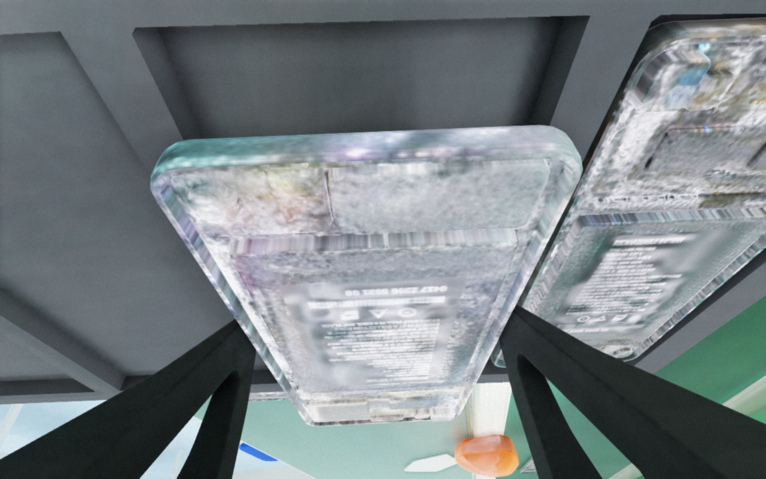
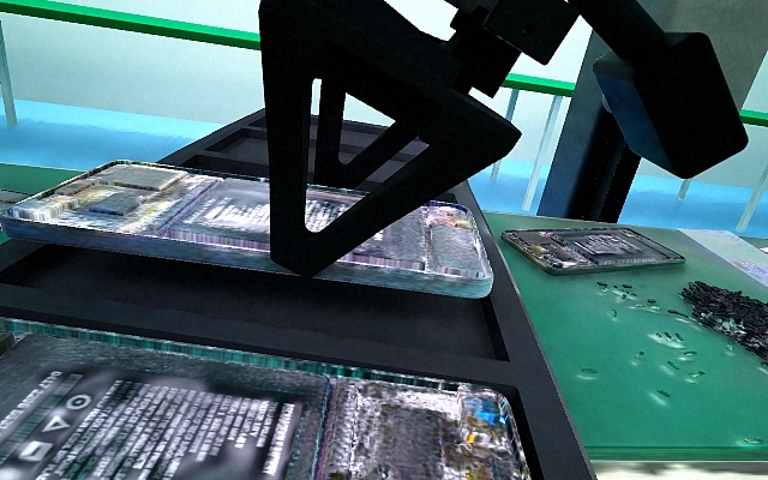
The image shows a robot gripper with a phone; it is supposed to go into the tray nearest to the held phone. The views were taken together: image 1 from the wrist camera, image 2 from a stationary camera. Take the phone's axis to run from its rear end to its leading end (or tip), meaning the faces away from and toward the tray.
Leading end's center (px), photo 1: [378, 337]
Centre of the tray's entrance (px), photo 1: [374, 286]
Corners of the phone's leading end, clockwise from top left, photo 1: [144, 137], [583, 119], [456, 403], [308, 411]
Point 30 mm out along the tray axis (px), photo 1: [377, 367]
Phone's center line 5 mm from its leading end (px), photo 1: [378, 351]
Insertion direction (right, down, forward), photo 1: [-0.05, -0.76, 0.65]
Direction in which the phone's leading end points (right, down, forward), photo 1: [-0.05, -0.78, 0.63]
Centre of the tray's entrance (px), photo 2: [279, 267]
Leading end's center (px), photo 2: [272, 226]
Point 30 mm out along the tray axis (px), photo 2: [283, 199]
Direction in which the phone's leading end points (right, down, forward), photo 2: [-0.13, 0.90, 0.41]
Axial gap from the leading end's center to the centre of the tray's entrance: 18.1 mm
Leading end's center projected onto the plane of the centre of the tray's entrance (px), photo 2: [270, 266]
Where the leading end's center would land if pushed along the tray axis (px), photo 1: [376, 291]
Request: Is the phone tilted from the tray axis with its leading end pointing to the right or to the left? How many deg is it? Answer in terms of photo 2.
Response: 1.5 deg right
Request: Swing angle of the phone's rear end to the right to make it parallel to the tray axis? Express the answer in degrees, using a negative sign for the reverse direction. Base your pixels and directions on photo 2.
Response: 1.5
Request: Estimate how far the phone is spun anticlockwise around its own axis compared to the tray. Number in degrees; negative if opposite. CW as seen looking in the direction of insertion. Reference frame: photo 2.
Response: 0.4
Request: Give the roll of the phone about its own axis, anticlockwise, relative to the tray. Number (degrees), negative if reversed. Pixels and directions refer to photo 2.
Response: 0.4
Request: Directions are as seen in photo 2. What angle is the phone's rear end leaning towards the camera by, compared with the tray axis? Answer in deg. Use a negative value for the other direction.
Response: -0.4
